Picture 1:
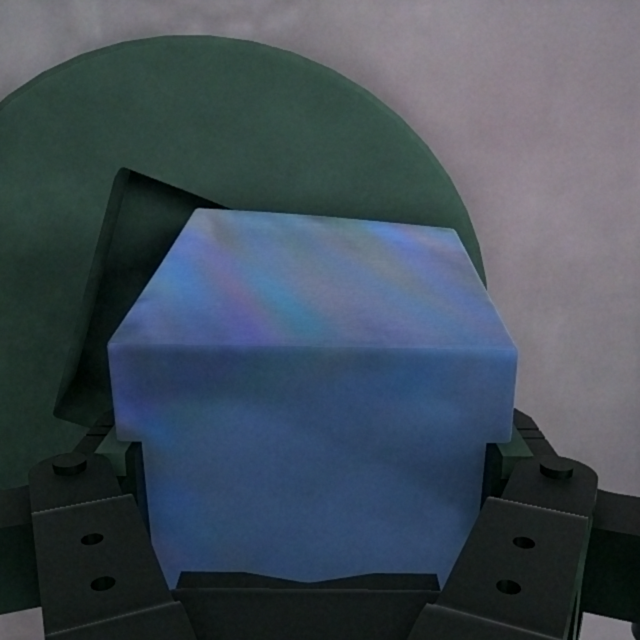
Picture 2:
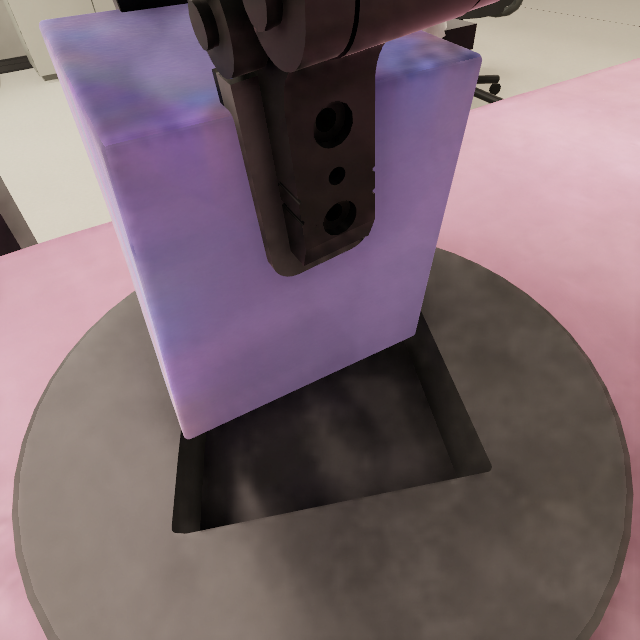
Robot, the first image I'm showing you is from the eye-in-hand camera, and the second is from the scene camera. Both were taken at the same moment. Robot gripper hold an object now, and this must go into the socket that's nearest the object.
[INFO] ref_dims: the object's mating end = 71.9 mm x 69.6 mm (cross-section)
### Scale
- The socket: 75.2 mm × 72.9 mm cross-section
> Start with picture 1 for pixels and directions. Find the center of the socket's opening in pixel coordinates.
(207, 340)
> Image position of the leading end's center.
(321, 343)
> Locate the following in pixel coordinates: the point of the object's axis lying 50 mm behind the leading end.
(321, 436)
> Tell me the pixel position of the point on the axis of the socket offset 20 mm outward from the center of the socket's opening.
(200, 371)
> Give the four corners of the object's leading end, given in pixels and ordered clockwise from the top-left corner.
(194, 207), (463, 221), (433, 462), (197, 450)
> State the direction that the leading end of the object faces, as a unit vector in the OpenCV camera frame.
[0.01, -0.36, 0.93]
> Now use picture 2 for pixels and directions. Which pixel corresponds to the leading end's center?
(265, 307)
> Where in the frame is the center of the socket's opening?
(317, 382)
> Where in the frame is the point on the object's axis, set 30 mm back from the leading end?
(256, 230)
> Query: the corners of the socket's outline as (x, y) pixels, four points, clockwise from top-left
(190, 313), (409, 285), (499, 480), (171, 534)
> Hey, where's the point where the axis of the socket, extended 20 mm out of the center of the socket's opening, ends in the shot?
(313, 332)
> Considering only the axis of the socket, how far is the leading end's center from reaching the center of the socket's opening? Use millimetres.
4.6 mm
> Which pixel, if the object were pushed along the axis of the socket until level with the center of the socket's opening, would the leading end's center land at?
(267, 318)
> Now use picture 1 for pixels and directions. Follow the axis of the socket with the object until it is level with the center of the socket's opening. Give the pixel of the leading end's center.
(320, 337)
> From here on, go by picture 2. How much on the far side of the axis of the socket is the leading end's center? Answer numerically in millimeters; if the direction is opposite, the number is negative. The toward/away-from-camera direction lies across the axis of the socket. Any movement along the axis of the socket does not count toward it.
29.0
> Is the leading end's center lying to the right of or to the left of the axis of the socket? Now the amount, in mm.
Left, 12.5 mm
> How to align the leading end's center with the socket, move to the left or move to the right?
Right
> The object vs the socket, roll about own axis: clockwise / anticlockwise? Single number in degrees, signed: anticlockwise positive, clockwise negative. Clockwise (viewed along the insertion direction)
19
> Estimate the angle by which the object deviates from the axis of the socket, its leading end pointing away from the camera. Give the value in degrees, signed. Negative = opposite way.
3
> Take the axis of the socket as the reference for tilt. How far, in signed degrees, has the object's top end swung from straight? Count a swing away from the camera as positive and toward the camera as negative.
-3°
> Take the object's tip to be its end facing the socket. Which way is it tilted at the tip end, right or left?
left
